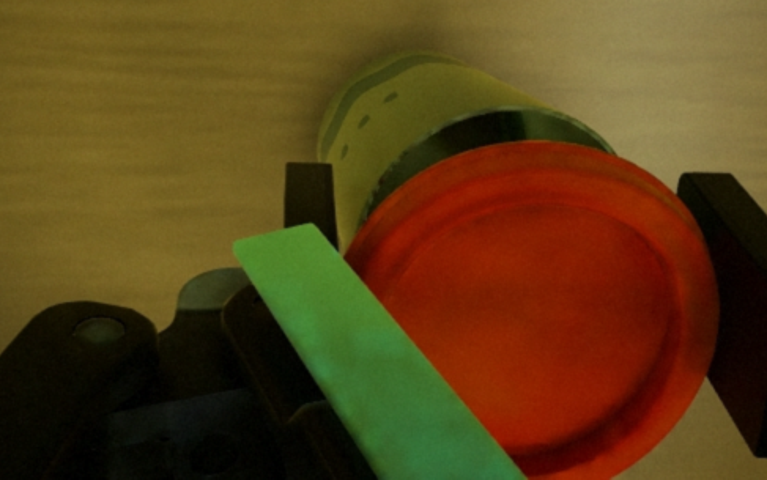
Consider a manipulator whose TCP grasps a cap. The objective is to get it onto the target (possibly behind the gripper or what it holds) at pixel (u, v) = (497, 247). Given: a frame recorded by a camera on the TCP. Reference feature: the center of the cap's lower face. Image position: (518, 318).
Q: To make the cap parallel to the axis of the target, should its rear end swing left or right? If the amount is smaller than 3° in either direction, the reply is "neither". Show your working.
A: Leading end at (518, 318)
10 mm back along its center line: (535, 357)
If it were straight, that would be at (541, 353)
The difference has a component of 5.8 px left
At about 7.69 px/mm, that's 5.8 / 7.69 = 0.8 mm
Its rear end leans asin(0.8 / 10) = 5° that way, so its leading end points right
=> Right
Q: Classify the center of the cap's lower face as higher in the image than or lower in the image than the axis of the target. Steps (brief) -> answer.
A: Leading end at (518, 318), target at (497, 247)
Gap along the axis ≈ 21.5 mm
Pushed straight on, it lands at (477, 256)
Its miss has a component of 7.8 px down in the image
Scale that way ≈ 6.05 px/mm
Offset = 7.8 / 6.05 = 1.3 mm
=> Lower
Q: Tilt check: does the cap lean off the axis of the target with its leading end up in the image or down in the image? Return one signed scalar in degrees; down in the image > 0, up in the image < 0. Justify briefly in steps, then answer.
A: Leading end at (518, 318)
10 mm back along its center line: (535, 357)
If it were straight, that would be at (541, 353)
The difference has a component of 4.6 px down in the image
At about 7.12 px/mm, that's 4.6 / 7.12 = 0.6 mm
Its rear end leans asin(0.6 / 10) = 3° that way, so its leading end points up in the image
=> -3
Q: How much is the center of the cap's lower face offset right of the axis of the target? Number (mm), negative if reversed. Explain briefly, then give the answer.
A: Leading end at (518, 318), target at (497, 247)
Gap along the axis ≈ 21.5 mm
Pushed straight on, it lands at (477, 256)
Its miss has a component of 19.7 px left
Scale that way ≈ 6.39 px/mm
Offset = 19.7 / 6.39 = 3.1 mm
=> -3.1
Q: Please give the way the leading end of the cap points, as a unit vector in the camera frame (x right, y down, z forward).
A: [0.00, -0.32, 0.95]
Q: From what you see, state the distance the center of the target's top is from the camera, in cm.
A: 18.1 cm
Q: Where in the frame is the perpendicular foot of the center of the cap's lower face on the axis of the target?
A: (541, 308)
